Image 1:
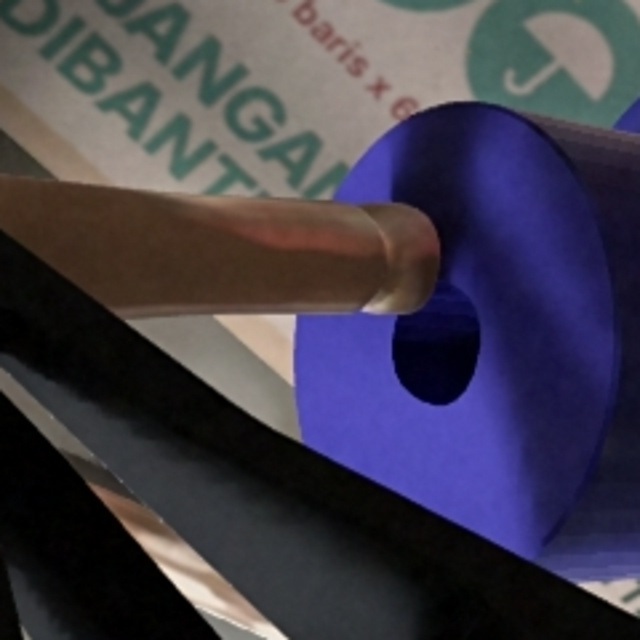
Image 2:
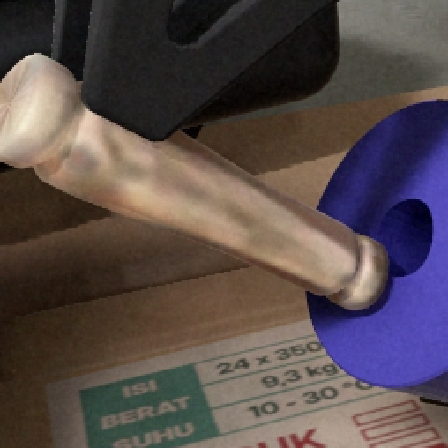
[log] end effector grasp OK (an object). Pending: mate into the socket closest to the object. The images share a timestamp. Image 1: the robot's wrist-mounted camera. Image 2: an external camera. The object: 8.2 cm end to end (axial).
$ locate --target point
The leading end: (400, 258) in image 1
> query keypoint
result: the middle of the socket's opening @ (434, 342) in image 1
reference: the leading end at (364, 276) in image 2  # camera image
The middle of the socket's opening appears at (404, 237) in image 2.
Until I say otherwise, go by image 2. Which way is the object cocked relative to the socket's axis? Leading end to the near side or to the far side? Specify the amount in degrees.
1.1° to the far side
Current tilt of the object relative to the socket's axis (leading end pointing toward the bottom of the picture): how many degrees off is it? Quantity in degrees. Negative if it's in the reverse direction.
5.5
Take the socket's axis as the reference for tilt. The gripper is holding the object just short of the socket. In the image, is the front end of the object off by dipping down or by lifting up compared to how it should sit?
down
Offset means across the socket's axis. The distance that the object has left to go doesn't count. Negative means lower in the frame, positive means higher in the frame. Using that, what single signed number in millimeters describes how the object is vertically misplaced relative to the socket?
-10 mm
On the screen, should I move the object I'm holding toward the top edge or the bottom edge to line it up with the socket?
top
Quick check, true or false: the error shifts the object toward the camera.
False
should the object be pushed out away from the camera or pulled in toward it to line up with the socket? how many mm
pulled in toward the camera, 5 mm
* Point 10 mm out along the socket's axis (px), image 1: (371, 337)
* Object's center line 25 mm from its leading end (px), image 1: (240, 255)
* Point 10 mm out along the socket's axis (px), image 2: (370, 224)
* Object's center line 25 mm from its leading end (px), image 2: (278, 234)
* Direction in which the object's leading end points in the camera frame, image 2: [0.65, 0.38, 0.66]
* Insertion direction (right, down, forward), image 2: [0.70, 0.29, 0.65]
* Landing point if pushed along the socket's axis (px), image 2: (371, 278)
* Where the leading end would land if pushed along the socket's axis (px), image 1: (414, 259)
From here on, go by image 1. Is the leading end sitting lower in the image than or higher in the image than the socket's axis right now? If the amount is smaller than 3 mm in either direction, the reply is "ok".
Higher
